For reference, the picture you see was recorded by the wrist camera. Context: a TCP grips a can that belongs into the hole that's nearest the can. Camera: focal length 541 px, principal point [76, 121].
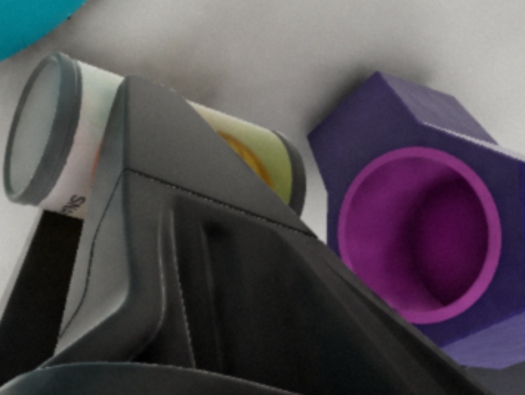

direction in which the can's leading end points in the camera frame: [0.90, 0.27, 0.34]
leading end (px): [255, 194]
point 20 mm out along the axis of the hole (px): [328, 214]
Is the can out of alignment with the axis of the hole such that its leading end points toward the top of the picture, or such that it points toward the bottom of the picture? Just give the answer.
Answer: down
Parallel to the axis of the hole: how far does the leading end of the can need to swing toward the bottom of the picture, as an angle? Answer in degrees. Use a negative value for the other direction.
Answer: -3
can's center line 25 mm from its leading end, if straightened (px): [151, 172]
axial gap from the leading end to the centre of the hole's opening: 22.9 mm
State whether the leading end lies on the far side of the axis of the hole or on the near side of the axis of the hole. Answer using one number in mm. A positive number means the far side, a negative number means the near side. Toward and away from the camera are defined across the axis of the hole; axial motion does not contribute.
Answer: 17.0
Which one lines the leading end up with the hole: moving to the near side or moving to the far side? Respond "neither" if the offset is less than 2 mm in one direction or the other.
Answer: near side
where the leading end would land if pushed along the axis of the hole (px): [338, 212]
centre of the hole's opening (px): [407, 231]
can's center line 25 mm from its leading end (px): [153, 165]
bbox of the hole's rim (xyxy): [345, 156, 488, 311]
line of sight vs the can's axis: 51 deg
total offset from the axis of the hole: 17.0 mm
